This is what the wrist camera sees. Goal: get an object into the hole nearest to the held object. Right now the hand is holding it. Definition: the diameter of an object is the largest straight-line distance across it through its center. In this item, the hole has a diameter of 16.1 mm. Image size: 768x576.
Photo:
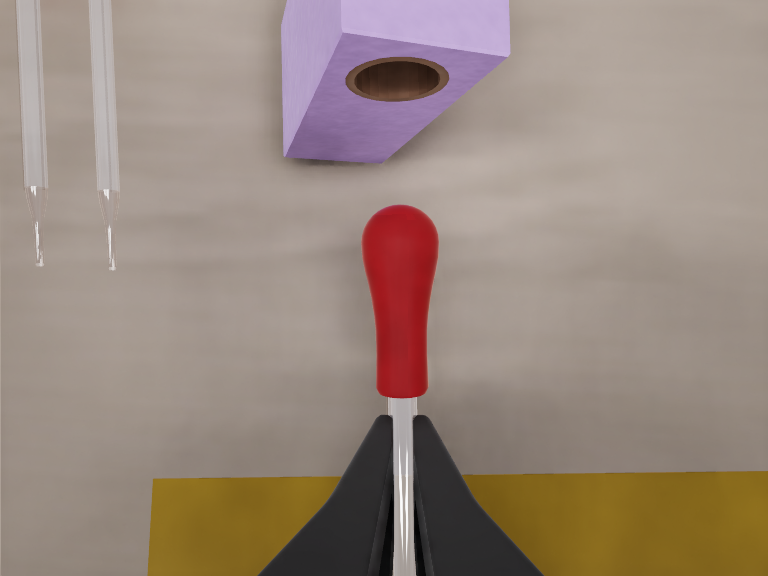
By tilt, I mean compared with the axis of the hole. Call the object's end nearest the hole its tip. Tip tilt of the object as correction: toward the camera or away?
As correction, the tip should be tilted 7° away from the camera.

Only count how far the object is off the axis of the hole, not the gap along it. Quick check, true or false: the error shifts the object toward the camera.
False

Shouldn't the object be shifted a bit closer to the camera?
Yes
